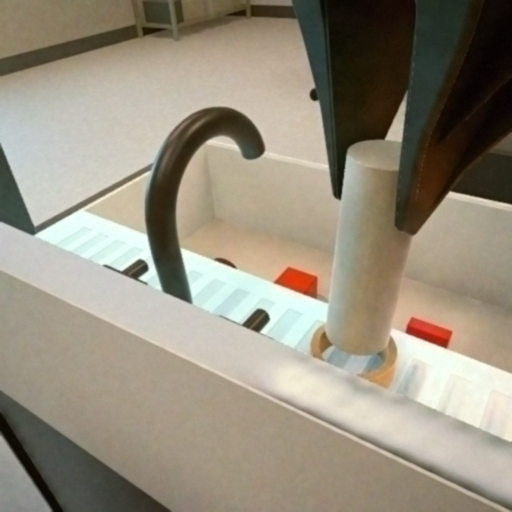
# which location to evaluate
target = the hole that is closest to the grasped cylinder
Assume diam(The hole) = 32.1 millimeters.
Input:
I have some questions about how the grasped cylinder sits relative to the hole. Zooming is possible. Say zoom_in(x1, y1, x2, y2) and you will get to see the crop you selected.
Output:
zoom_in(200, 140, 490, 430)
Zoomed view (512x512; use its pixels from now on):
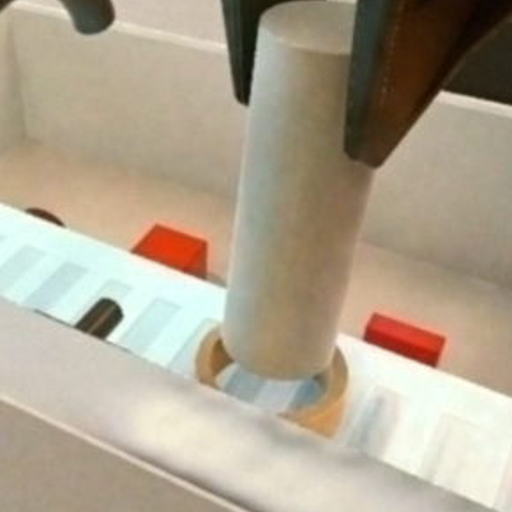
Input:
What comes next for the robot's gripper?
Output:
Tilt the grasped cylinder's tail end 3° to the left and 3° nearer to the camera, pivoting on its lower end. Shift the grasped cylinder 1.1 mm to the left and 1.5 mm nearer to the camera. Then slide it straight in.
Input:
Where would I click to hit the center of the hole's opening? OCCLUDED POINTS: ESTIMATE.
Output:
(270,364)
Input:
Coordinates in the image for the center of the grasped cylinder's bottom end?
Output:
(276,341)
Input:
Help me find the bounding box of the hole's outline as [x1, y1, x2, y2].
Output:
[209, 321, 333, 412]
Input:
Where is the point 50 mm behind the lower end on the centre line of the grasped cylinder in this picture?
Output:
(304,182)
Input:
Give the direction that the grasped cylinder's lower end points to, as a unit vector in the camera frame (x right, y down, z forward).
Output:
[-0.01, 0.83, 0.56]
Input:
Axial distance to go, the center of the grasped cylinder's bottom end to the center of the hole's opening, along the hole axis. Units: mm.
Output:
7.4 mm
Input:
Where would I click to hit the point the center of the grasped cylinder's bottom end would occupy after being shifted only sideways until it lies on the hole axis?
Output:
(272,344)
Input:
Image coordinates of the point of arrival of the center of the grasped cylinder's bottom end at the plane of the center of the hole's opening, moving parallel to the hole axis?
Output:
(275,360)
